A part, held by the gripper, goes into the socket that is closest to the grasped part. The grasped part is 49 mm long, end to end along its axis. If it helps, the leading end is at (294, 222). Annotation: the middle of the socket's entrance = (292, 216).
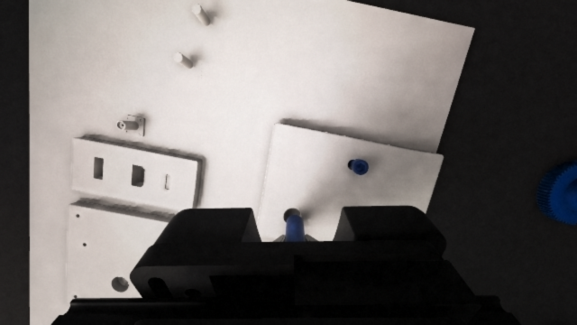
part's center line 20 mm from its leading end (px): (295, 233)
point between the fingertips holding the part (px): (294, 239)
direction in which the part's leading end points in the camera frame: [0.02, -0.17, 0.99]
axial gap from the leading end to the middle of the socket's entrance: 3 mm
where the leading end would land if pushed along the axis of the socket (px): (294, 220)
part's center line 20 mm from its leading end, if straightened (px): (295, 233)

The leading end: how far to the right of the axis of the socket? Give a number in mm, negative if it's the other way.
2

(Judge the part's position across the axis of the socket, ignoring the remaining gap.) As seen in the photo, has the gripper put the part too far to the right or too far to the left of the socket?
It has put it too far to the right.

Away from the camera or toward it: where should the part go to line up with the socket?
Toward it

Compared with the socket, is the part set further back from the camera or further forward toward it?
Further back
